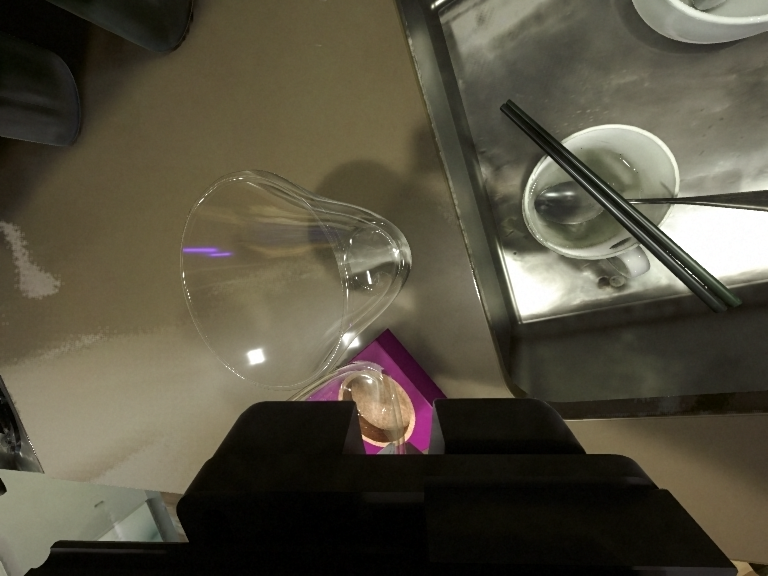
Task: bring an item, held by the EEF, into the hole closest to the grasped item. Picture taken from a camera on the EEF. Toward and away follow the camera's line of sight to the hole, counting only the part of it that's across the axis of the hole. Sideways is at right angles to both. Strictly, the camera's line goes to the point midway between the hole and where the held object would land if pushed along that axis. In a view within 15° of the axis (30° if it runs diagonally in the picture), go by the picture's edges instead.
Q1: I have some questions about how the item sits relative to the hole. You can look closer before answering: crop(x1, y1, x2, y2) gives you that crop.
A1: crop(300, 280, 510, 490)
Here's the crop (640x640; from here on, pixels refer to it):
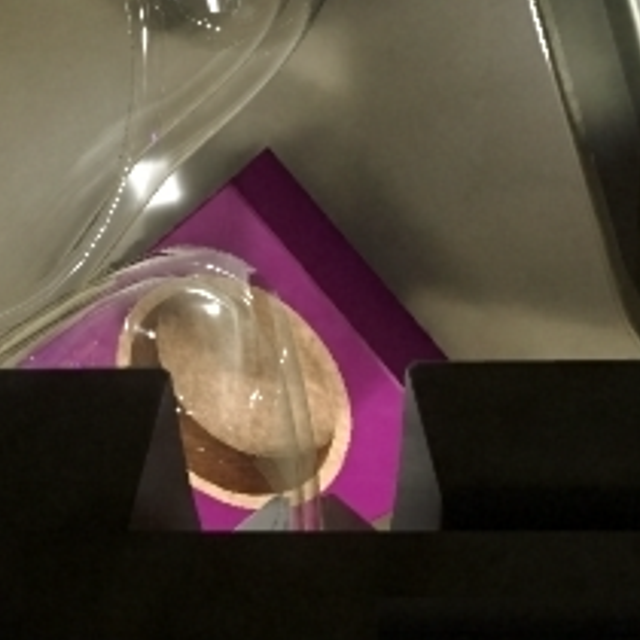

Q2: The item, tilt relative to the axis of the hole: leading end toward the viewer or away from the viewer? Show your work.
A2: Leading end at [196, 331]
10 mm back along its center line: [186, 354]
If it were straight, that would be at [177, 354]
The difference has a component of 5.5 px toward the viewer
At about 3.45 px/mm, that's 5.5 / 3.45 = 1.6 mm
Its tail end leans asin(1.6 / 10) = 9° that way, so its leading end points away from the viewer
Final answer: away

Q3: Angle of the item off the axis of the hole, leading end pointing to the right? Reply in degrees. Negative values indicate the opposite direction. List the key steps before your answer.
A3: Leading end at [196, 331]
10 mm back along its center line: [186, 354]
If it were straight, that would be at [177, 354]
The difference has a component of 7.2 px to the right
At about 4.48 px/mm, that's 7.2 / 4.48 = 1.6 mm
Its tail end leans asin(1.6 / 10) = 9° that way, so its leading end points to the left
Final answer: -9

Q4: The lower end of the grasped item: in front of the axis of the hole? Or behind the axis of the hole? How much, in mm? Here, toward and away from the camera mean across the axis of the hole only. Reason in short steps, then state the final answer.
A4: Leading end at [196, 331], hole at [227, 394]
Gap along the axis ≈ 5.8 mm
Pushed straight in, it lands at [207, 319]
Its miss has a component of 42.7 px toward the viewer
Scale that way ≈ 3.23 px/mm
Offset = 42.7 / 3.23 = 13.2 mm
Final answer: in front, 13.2 mm

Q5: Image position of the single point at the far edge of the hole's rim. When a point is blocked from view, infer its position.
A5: [175, 459]
